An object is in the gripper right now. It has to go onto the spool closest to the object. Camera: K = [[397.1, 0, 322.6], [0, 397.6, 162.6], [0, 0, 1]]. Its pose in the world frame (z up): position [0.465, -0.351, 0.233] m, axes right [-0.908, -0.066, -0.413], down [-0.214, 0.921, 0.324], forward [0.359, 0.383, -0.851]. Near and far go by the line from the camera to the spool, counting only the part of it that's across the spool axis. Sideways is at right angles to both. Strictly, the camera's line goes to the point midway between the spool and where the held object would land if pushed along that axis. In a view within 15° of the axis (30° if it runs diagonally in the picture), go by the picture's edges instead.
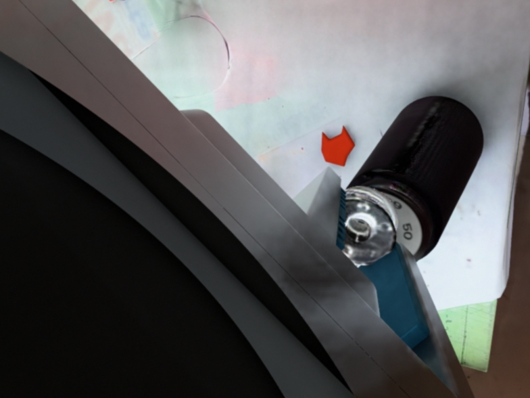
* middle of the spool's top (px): (381, 229)
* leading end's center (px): (363, 216)
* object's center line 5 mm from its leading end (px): (360, 224)
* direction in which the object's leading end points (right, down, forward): [0.28, -0.38, 0.88]
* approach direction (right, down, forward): [0.41, -0.32, 0.85]
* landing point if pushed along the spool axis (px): (375, 200)
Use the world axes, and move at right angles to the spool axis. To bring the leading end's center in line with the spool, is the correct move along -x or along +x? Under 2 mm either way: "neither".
-x
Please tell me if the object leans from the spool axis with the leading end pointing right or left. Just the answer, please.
left
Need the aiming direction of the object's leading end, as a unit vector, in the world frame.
[0.14, -0.03, -0.99]
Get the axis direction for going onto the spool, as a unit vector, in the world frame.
[0.00, 0.00, -1.00]
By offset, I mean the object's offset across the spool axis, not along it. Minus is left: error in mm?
-7.1 mm
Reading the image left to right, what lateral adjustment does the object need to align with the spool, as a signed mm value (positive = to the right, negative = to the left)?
+7.1 mm
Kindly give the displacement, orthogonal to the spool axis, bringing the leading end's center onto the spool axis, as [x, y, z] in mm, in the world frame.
[-3.4, 10.3, 0.0]
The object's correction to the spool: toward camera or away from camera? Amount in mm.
Away from camera, 8.2 mm.
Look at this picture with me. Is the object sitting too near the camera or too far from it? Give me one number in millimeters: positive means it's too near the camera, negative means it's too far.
+8.2 mm
